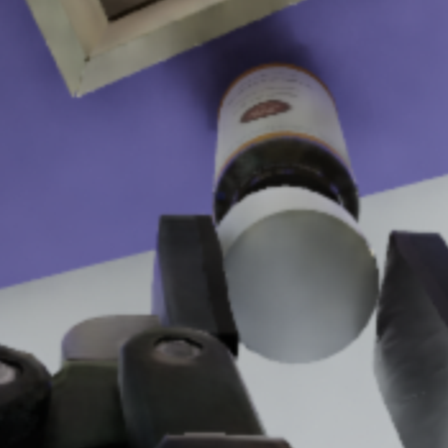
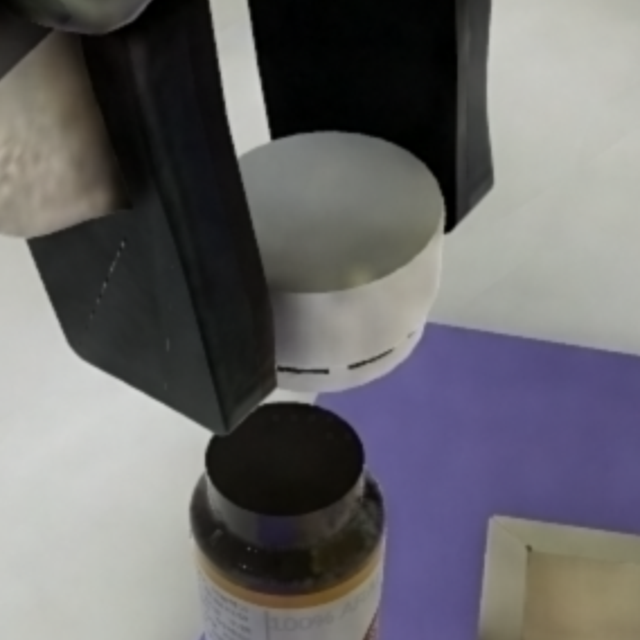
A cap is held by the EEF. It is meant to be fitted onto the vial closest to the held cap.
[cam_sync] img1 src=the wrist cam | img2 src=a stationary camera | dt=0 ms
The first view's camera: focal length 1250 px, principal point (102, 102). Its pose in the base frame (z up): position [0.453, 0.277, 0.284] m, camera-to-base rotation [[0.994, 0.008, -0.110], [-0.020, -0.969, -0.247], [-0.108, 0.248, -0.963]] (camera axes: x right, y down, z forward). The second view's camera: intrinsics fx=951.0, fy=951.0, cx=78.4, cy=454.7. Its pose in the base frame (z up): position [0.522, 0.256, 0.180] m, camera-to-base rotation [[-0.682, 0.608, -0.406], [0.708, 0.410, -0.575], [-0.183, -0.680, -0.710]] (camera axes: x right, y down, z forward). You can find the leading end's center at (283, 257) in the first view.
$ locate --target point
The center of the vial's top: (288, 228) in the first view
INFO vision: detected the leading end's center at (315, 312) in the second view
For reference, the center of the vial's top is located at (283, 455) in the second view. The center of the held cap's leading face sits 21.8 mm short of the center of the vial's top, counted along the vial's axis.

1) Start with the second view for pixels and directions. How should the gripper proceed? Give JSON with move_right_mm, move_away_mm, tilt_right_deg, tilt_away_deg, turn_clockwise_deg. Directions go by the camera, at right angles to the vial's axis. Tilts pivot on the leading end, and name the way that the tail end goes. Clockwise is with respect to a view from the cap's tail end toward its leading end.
{"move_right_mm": -3.8, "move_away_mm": 1.0, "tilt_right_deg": 0, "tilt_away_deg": 8, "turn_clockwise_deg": 0}

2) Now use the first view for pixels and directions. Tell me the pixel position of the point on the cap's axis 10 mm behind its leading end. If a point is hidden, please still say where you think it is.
(294, 279)

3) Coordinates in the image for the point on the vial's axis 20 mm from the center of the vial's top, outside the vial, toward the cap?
(292, 277)

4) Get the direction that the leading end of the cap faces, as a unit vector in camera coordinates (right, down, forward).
[0.00, -0.17, 0.99]

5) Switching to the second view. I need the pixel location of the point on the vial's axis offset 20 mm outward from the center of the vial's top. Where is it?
(277, 321)

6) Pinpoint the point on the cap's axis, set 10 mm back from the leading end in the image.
(315, 235)

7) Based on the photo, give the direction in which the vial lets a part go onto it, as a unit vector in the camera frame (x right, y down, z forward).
[0.18, 0.68, 0.71]

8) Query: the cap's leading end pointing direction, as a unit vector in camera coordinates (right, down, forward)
[0.20, 0.57, 0.80]

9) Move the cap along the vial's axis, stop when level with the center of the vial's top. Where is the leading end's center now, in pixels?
(317, 461)

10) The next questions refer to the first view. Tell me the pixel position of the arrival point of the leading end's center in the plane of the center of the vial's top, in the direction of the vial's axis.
(279, 206)

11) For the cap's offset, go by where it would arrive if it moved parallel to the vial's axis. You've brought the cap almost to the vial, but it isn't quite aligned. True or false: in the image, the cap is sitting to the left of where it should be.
True
